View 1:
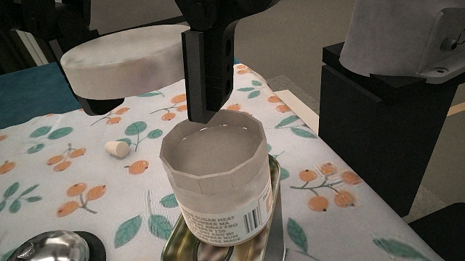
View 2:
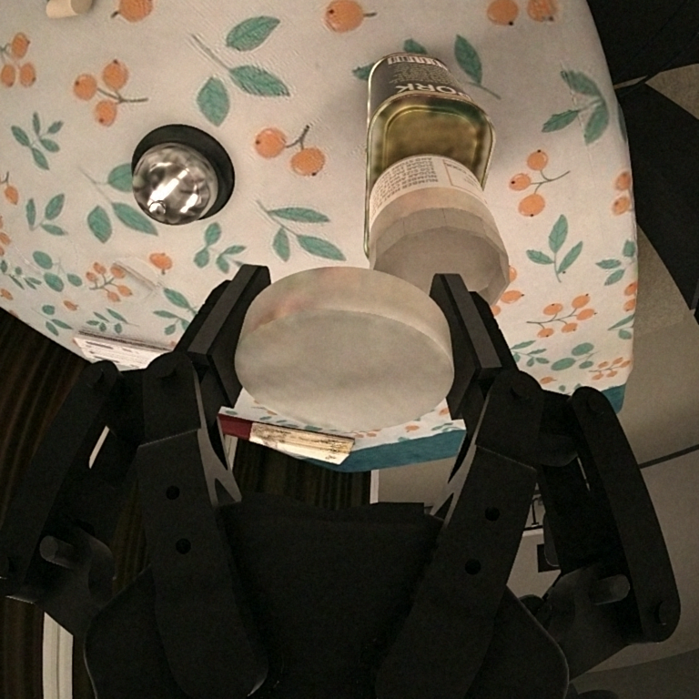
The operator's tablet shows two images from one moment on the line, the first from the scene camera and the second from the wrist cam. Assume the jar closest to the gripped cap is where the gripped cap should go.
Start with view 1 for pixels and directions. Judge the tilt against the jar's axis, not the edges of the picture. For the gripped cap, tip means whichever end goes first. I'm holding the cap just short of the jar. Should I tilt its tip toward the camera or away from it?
Away from the camera.
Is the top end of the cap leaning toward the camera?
No
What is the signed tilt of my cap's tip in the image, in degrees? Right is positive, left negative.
-2°
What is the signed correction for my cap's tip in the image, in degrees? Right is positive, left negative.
2°
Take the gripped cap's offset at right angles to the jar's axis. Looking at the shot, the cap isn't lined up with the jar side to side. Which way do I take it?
Right
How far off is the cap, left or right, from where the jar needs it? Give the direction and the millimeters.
21.3 mm left
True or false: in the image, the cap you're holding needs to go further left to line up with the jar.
False
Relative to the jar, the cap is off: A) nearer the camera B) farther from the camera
B
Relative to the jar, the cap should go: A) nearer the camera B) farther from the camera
A
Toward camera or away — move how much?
22.4 mm toward the camera.
